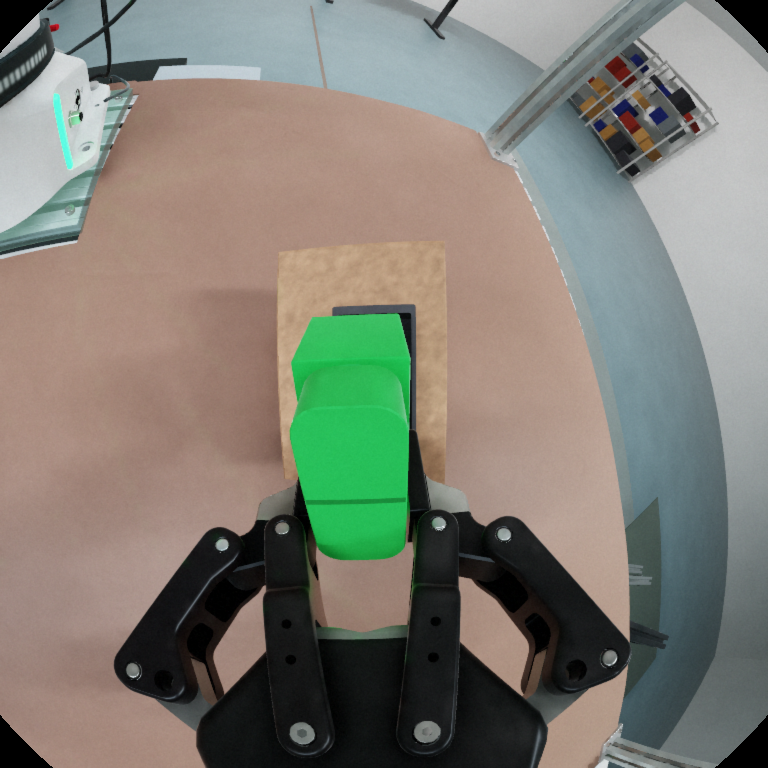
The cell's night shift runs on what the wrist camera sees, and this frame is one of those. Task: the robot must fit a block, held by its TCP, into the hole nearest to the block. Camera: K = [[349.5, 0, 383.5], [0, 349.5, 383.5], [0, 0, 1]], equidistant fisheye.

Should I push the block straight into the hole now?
No. Tilt the block's tail end 10° left and 24° toward the top of the picture, pivoting on its leading end. Then slide it straight in.
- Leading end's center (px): (359, 392)
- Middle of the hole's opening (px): (373, 384)
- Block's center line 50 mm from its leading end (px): (356, 484)
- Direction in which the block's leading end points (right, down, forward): [-0.04, -0.49, 0.87]
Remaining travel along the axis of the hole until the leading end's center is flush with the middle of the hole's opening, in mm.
Hard to tell when looking along the axis: probably 30 to 48 mm. A look from the side would settle it.
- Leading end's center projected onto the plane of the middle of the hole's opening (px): (373, 383)
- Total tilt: 26°
